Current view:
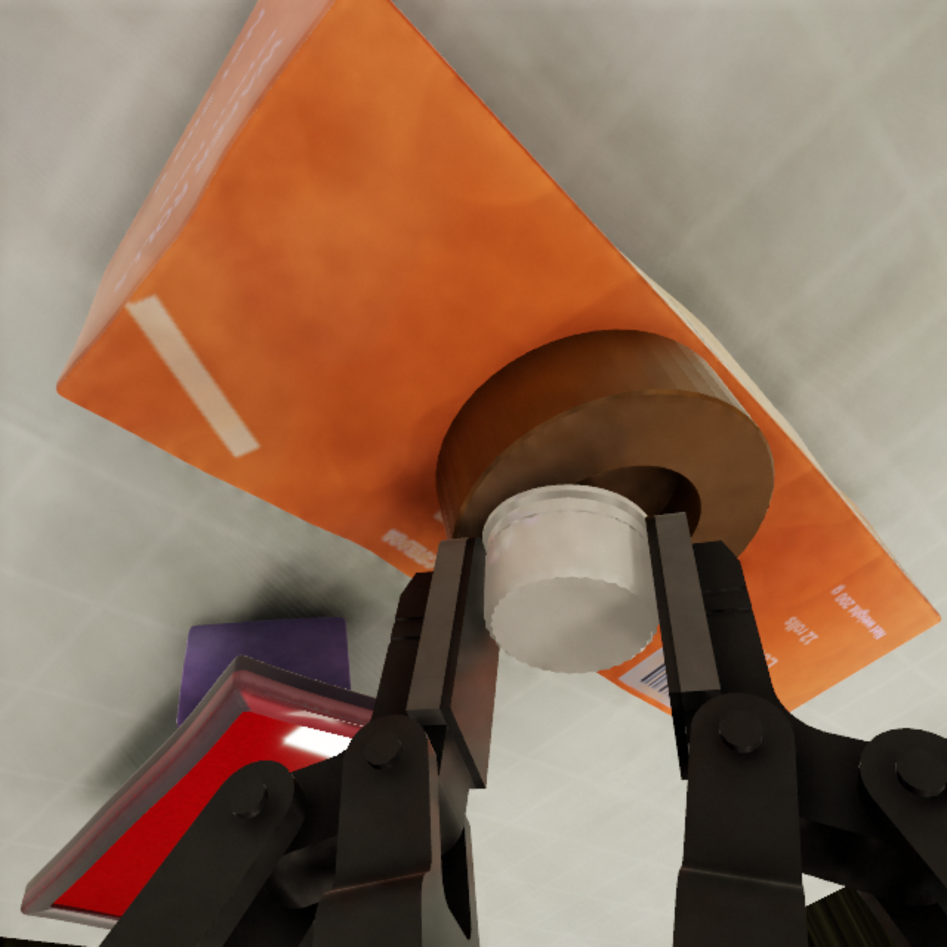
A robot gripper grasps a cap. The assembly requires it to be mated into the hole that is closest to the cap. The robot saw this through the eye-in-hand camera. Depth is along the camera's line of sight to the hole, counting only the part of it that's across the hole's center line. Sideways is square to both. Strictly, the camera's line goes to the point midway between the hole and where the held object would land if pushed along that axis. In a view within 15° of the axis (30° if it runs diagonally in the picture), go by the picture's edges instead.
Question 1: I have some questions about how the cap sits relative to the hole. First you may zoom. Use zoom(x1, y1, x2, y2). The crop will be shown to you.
zoom(290, 360, 840, 910)
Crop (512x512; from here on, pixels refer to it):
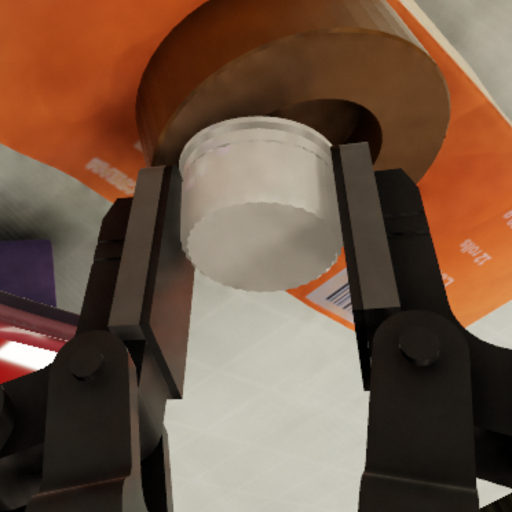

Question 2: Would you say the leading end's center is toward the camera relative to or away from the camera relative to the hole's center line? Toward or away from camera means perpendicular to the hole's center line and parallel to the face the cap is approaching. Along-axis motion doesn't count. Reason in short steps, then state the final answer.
Leading end at [258, 171], hole at [303, 158]
Gap along the axis ≈ 4.9 mm
Pushed straight in, it lands at [251, 154]
Its miss has a component of 23.8 px toward the camera
Scale that way ≈ 3.24 px/mm
Offset = 23.8 / 3.24 = 7.3 mm
Answer: Toward

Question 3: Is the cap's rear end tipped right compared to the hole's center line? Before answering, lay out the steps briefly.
Leading end at [258, 171]
10 mm back along its center line: [259, 210]
If it were straight, that would be at [273, 209]
The difference has a component of 13.6 px left
At about 5.34 px/mm, that's 13.6 / 5.34 = 2.5 mm
Its rear end leans asin(2.5 / 10) = 14° that way, so its leading end points right
Answer: No

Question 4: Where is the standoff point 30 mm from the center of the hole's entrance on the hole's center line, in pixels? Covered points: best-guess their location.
[359, 276]

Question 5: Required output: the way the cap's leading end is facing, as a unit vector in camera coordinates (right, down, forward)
[0.08, -0.65, 0.75]

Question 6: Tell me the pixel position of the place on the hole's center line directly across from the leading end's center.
[311, 175]
